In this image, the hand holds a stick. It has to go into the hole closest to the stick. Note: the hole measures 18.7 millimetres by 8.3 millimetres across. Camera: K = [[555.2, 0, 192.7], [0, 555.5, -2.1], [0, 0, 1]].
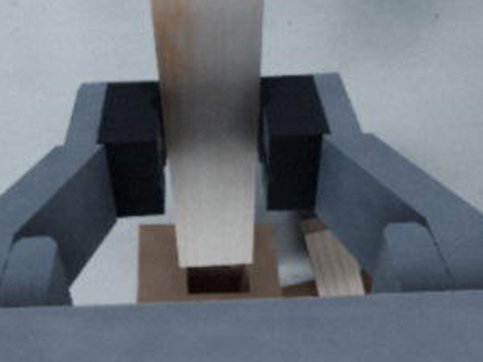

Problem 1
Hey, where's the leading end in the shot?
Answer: (215, 251)

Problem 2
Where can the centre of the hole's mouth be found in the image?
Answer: (218, 278)

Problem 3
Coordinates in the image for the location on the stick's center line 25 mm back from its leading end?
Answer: (213, 191)

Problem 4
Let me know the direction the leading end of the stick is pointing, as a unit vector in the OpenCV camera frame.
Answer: [0.04, 0.80, 0.60]

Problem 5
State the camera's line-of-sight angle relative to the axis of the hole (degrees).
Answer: 19

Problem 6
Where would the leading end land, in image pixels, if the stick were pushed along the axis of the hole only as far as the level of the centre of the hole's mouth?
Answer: (202, 298)

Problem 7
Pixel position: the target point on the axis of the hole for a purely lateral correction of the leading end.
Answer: (232, 228)

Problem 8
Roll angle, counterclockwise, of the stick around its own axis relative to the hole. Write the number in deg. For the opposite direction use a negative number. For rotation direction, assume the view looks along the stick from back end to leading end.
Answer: 0

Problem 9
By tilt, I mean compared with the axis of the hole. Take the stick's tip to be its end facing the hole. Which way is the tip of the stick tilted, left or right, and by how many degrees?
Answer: Right, 9 degrees

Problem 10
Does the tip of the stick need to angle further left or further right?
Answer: Further left

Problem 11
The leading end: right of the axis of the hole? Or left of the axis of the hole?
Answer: Left

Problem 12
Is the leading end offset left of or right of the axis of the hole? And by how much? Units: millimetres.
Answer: 3 mm left

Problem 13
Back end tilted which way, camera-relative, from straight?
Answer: Away from the camera.

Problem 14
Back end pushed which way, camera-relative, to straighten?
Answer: Toward the camera.

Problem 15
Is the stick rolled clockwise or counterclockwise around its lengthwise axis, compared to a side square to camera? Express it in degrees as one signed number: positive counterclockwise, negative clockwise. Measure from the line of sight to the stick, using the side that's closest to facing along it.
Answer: 2

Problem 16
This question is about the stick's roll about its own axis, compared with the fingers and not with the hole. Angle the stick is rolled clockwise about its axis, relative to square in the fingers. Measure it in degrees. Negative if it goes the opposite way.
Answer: -1

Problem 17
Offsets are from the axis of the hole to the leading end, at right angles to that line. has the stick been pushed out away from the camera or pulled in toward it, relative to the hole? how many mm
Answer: pulled in toward the camera, 7 mm

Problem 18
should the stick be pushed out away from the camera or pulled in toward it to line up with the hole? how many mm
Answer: pushed out away from the camera, 7 mm

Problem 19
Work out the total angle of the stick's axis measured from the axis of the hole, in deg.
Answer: 11
